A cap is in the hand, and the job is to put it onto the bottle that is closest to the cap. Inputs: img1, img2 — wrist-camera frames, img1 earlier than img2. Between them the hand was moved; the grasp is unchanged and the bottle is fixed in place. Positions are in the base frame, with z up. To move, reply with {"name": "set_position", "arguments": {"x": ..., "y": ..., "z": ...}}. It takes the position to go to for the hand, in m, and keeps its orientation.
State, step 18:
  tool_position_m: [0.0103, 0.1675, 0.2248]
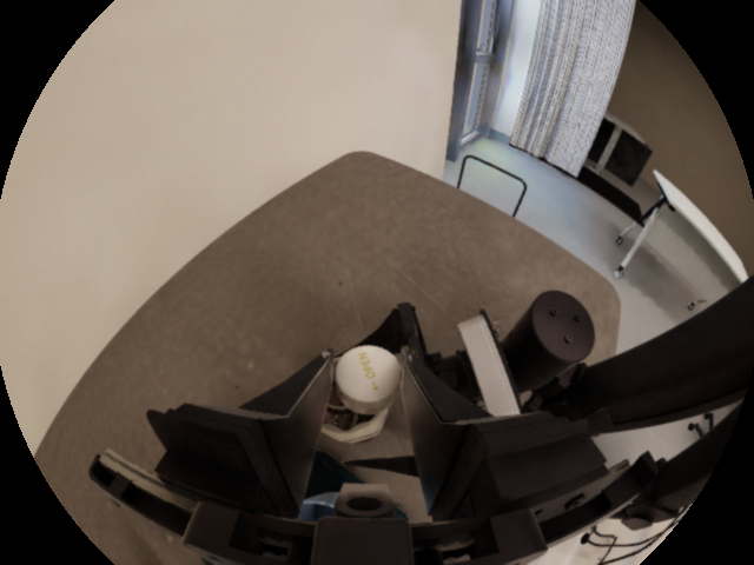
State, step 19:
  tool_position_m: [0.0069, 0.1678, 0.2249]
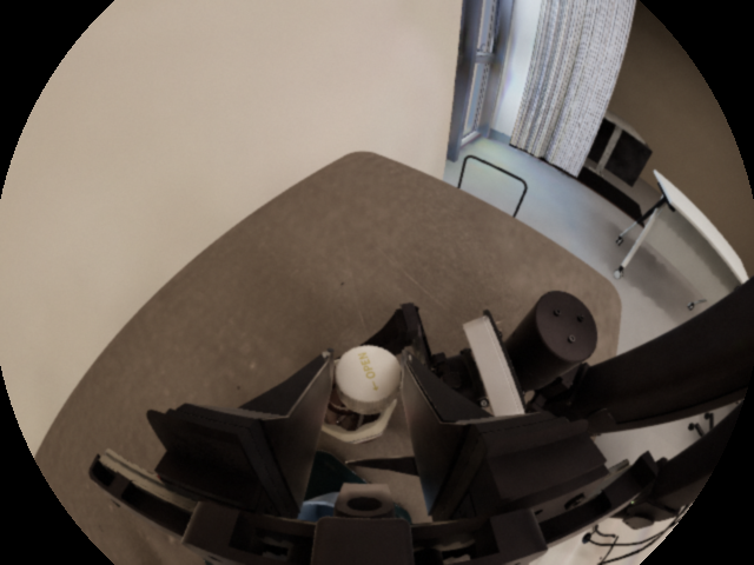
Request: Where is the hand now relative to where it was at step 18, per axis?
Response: [-0.0034, 0.0003, 0.0001]

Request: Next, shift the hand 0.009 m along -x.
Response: {"name": "set_position", "arguments": {"x": -0.0021, "y": 0.1678, "z": 0.2249}}
